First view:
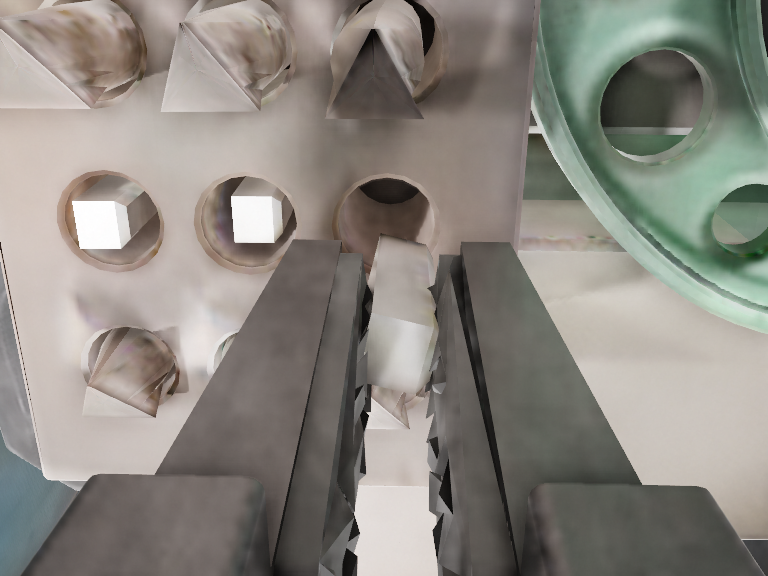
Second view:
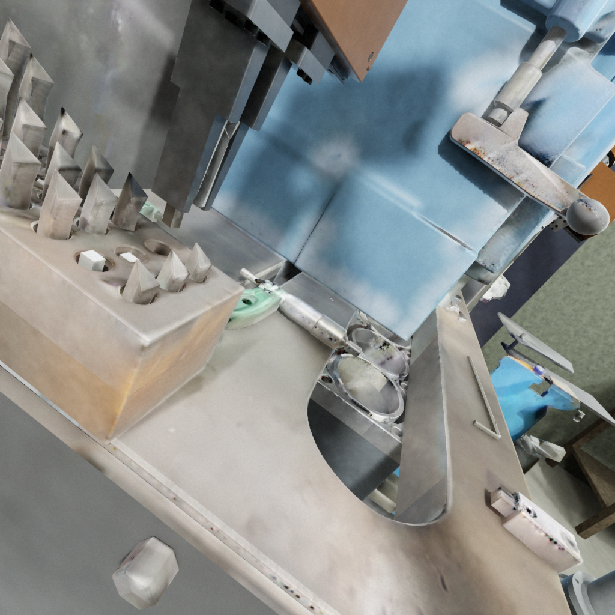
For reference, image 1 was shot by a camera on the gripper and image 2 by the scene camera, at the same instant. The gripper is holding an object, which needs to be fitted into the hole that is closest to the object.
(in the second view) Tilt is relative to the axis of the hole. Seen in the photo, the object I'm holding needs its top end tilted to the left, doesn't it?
No
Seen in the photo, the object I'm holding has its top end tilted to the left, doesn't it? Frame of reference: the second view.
Yes
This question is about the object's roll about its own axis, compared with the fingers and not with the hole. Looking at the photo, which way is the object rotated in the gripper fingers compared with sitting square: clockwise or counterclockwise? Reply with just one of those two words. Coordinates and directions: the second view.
clockwise
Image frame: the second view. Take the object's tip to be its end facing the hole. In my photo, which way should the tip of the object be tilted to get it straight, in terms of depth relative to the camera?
Away from the camera
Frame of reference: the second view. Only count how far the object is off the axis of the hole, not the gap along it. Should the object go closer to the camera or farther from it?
Closer
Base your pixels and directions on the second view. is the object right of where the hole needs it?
yes
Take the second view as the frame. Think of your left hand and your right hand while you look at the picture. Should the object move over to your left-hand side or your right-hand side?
It should move over to the left-hand side.
